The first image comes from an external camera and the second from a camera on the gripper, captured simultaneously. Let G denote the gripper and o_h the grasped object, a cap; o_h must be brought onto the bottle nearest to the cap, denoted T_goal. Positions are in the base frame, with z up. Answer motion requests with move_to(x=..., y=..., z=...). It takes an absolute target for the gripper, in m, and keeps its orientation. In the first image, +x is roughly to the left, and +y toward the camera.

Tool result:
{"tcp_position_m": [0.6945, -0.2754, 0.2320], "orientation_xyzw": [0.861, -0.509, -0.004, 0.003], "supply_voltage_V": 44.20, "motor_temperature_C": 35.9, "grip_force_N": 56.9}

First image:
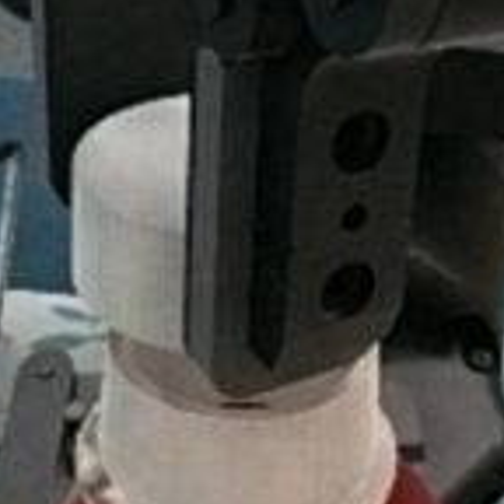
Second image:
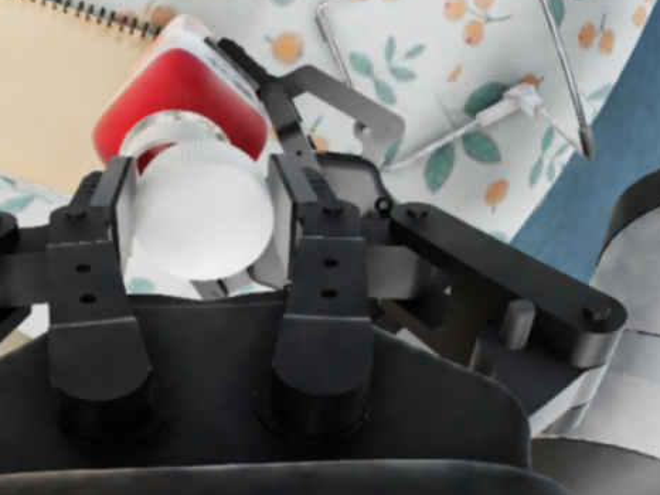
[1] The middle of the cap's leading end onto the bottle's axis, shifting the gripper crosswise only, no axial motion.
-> move_to(x=0.6930, y=-0.2662, z=0.2320)
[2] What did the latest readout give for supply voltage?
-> 44.20 V
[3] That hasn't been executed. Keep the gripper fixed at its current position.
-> move_to(x=0.6945, y=-0.2754, z=0.2320)
